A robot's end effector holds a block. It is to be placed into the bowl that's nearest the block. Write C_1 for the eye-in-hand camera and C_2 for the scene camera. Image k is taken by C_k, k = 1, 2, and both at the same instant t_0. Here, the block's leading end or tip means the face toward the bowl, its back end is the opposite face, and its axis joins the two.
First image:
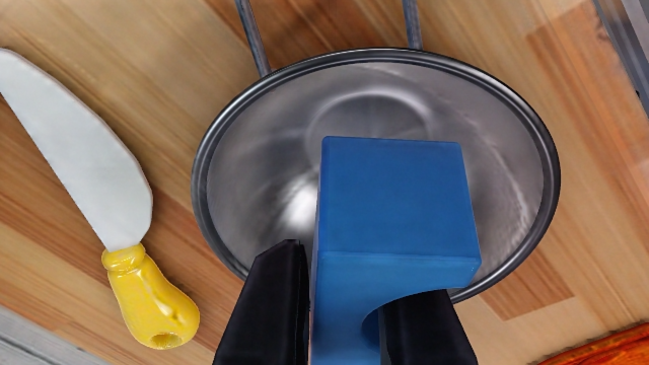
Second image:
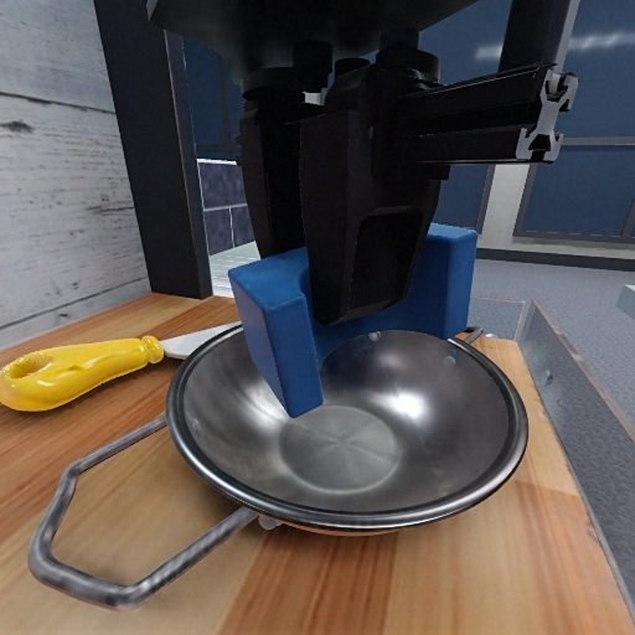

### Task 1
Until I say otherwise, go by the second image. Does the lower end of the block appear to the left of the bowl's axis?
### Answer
no
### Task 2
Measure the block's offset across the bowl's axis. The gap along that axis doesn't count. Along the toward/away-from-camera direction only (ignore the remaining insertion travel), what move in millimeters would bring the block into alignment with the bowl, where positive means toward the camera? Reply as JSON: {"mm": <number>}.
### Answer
{"mm": 3}
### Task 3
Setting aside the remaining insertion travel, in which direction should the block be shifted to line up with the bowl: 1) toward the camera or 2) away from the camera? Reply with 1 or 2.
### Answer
1
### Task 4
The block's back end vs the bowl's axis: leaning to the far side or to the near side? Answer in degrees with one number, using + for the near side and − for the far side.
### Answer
7
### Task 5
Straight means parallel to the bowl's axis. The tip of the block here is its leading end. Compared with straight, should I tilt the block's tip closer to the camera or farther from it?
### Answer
Closer to the camera.
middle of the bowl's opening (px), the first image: (372, 213)
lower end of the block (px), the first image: (375, 214)
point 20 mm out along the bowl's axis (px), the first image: (375, 272)
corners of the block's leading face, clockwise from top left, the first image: (322, 131), (465, 140), (412, 273), (311, 268)
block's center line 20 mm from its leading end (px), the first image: (378, 286)
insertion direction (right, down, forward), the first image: [0.03, -0.67, 0.74]
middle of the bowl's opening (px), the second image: (342, 368)
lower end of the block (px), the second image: (359, 346)
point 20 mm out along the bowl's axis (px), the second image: (346, 306)
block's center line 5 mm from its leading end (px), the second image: (358, 332)
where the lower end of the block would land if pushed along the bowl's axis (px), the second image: (357, 363)
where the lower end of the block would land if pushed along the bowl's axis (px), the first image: (374, 198)
